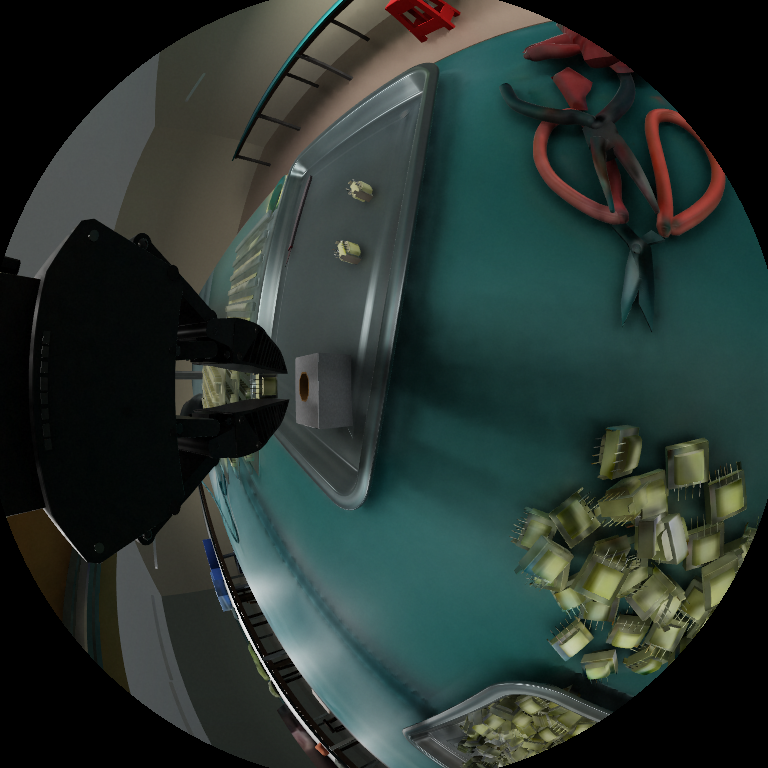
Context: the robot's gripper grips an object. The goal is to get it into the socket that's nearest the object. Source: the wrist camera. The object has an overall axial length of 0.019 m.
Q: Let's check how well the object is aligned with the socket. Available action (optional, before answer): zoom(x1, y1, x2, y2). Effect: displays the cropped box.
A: zoom(230, 330, 330, 430)
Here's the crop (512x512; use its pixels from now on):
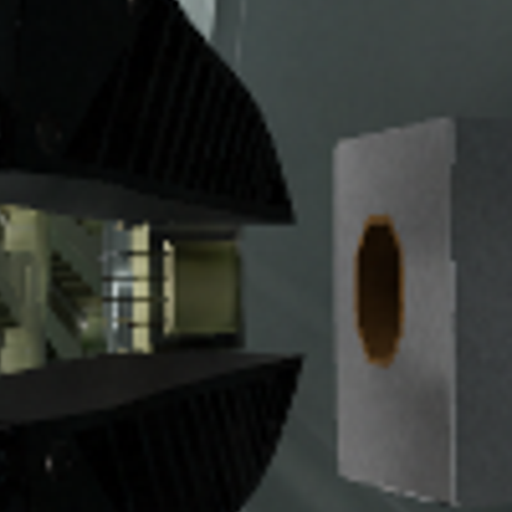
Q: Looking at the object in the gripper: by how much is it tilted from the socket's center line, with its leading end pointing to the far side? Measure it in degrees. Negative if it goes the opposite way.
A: 5.5
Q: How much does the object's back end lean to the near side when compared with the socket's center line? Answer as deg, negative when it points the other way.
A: 5.5
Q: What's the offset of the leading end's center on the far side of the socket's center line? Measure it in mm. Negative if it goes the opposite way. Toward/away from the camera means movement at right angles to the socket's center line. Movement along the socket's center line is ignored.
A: 2
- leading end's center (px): x=235, y=287
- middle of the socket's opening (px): x=378, y=290
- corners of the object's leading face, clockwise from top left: x=225, y=225, x=244, y=223, x=246, y=351, x=226, y=349
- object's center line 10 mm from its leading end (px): x=170, y=288
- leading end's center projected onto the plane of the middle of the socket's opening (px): x=373, y=286
